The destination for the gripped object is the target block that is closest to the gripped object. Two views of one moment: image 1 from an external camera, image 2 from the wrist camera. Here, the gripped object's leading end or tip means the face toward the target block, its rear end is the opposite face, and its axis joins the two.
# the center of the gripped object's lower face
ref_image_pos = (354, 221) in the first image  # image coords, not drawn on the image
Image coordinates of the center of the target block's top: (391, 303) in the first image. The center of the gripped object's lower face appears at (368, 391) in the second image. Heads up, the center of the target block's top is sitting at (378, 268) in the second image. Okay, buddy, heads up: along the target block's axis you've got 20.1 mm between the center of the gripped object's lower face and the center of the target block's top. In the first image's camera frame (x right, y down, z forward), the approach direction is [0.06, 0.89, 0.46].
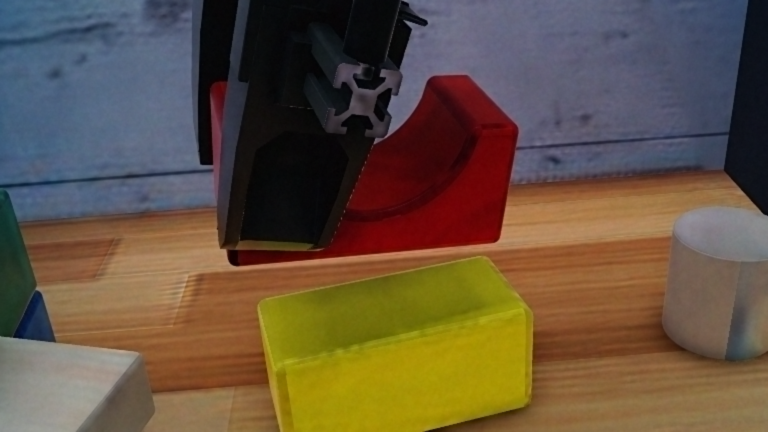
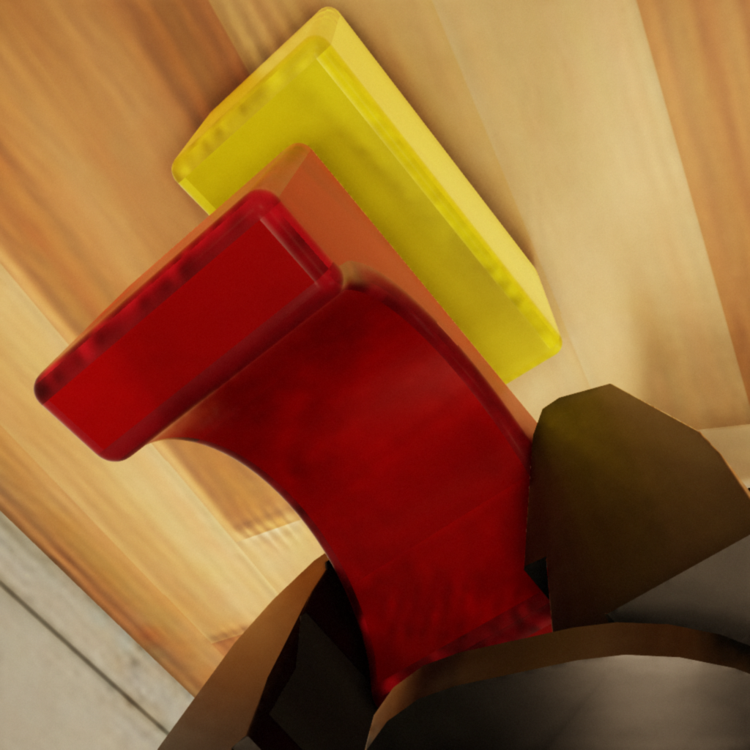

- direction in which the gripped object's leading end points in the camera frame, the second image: [0.04, -0.42, 0.90]
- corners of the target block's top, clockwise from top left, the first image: (255, 297), (487, 251), (535, 310), (273, 367)

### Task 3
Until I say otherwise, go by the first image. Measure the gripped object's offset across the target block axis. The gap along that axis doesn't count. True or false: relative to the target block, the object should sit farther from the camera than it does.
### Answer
False
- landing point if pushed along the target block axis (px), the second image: (374, 315)
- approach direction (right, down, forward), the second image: [0.03, -0.56, 0.83]
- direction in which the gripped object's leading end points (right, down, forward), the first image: [-0.08, 0.86, 0.51]

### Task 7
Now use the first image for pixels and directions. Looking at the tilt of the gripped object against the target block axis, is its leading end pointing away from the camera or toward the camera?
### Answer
away

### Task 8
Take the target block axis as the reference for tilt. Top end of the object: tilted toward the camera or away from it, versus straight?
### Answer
Toward
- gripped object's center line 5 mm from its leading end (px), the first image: (356, 202)
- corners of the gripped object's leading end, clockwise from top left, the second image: (125, 289), (302, 133), (589, 483), (419, 586)

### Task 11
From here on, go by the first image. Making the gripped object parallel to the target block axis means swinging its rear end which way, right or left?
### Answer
left
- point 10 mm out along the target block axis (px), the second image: (376, 300)

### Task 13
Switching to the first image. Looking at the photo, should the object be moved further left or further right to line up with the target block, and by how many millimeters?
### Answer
Further right, 6.9 mm

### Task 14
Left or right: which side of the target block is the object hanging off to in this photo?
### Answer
left
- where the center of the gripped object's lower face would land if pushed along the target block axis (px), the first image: (361, 296)

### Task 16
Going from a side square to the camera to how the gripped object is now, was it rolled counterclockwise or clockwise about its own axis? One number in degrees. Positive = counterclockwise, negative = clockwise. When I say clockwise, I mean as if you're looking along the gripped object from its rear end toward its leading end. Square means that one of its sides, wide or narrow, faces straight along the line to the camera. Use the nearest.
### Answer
16

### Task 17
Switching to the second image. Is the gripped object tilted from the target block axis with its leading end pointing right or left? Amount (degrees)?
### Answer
right, 1 deg
